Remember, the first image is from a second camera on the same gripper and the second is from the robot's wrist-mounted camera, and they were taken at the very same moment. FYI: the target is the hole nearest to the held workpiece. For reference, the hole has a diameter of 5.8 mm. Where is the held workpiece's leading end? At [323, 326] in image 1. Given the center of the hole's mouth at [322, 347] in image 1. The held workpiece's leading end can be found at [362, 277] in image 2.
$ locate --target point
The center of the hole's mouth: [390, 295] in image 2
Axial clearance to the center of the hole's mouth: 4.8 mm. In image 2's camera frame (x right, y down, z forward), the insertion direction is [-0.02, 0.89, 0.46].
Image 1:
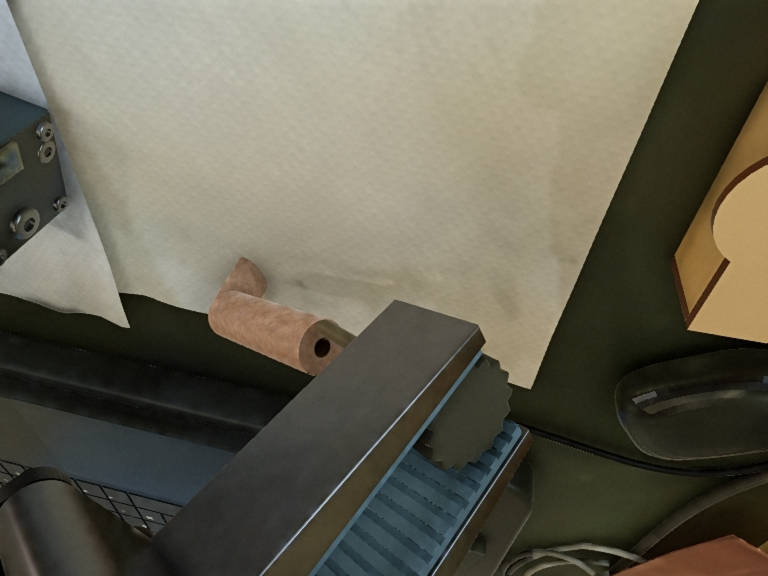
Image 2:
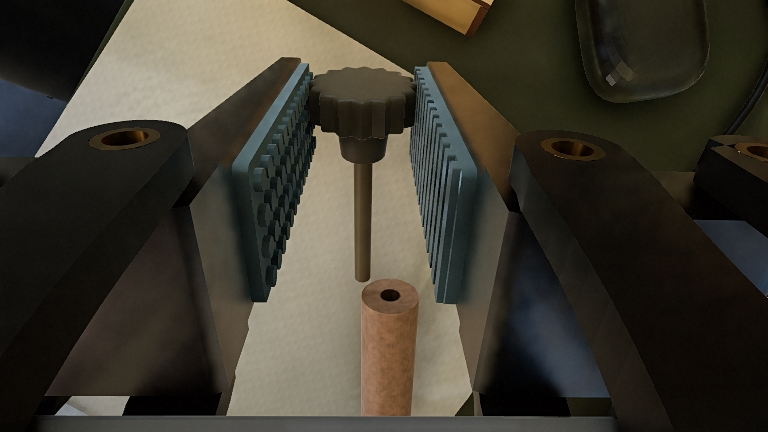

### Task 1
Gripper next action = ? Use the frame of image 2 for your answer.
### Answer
Swing the held workpiece's rear end 9° further from the camera, pivoting on its leading end. Shift the held workpiece 8.5 mm to the right and 2.1 mm nearer to the camera. Then slide it straight in.
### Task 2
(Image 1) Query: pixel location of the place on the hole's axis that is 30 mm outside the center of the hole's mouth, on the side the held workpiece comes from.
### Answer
[392, 373]
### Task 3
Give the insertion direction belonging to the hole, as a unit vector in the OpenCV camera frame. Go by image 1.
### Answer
[-0.69, -0.15, 0.71]
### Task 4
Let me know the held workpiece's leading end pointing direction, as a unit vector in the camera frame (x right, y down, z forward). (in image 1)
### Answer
[-0.60, -0.25, 0.76]
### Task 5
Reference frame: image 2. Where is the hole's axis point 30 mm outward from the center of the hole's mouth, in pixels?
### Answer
[393, 206]
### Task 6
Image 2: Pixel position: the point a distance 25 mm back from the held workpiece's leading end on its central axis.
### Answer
[362, 210]
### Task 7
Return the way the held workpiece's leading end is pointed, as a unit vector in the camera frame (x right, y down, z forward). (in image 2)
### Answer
[-0.03, 0.81, 0.59]
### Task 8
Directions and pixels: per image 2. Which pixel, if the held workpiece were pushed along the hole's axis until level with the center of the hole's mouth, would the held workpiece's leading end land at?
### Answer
[362, 290]
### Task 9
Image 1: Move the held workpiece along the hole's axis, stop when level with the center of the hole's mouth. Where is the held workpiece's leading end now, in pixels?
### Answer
[313, 323]
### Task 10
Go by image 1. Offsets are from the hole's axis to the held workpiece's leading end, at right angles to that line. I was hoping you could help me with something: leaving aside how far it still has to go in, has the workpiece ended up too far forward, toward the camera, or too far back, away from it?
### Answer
forward
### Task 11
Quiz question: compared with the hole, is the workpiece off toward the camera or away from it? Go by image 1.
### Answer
Toward it
